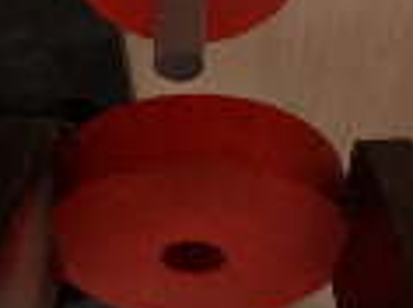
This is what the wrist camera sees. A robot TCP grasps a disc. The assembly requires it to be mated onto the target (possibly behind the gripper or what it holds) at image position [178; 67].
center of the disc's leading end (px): [199, 191]
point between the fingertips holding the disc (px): [199, 194]
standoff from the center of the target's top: 13.5 mm
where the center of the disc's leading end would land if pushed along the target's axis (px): [200, 109]
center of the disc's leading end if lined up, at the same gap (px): [175, 152]
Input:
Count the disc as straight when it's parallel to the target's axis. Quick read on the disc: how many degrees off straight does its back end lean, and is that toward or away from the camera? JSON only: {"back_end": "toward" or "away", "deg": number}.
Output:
{"back_end": "toward", "deg": 5}
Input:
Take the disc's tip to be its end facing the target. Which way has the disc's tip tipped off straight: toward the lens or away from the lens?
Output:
Away from the lens, by 5°.
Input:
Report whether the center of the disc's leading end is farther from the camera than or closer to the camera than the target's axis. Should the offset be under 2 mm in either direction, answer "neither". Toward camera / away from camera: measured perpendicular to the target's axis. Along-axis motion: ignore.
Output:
farther
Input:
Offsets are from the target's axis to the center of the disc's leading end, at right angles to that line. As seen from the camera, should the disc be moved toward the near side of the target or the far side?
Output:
near
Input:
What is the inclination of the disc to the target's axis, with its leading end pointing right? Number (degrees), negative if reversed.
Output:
1
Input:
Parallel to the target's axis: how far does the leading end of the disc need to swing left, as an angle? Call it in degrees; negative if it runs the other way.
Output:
1
